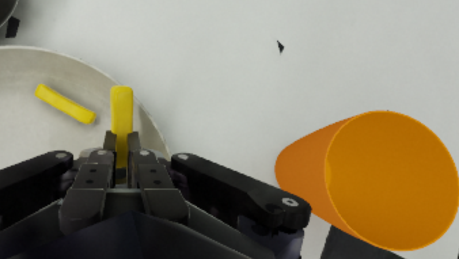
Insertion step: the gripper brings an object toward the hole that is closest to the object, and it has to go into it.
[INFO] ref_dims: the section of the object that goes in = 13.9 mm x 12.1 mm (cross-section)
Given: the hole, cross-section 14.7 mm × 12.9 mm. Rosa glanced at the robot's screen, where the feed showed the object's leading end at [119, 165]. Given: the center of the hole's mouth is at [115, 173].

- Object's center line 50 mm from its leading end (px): [122, 92]
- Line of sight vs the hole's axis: 61 degrees
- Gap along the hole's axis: 2 mm
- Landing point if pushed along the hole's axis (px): [120, 167]
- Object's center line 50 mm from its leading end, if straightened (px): [113, 92]

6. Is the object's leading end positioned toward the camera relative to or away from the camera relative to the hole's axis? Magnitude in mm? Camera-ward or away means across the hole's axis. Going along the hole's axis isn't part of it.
Away, 8 mm

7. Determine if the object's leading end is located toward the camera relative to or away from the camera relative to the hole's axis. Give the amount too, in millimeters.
Away, 8 mm

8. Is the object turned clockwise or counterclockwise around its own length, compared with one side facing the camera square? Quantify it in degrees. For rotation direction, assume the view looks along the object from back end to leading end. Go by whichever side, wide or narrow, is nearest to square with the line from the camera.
Can't tell exactly from this view: somewhere between 4 degrees clockwise and 26 degrees counterclockwise. I'd look again from closer, or from another side.

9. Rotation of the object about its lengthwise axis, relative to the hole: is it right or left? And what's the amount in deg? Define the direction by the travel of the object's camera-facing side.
Unclear from this view: somewhere between 2 degrees right and 32 degrees right. I'd look again from closer, or from another side.

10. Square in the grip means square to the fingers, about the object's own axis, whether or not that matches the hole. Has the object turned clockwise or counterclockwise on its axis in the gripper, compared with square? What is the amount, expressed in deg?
Unclear from this view: somewhere between 2 degrees counterclockwise and 32 degrees counterclockwise. I'd look again from closer, or from another side.

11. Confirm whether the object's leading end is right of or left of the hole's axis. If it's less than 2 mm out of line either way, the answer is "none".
Right

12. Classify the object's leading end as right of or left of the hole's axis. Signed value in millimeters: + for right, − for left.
+3
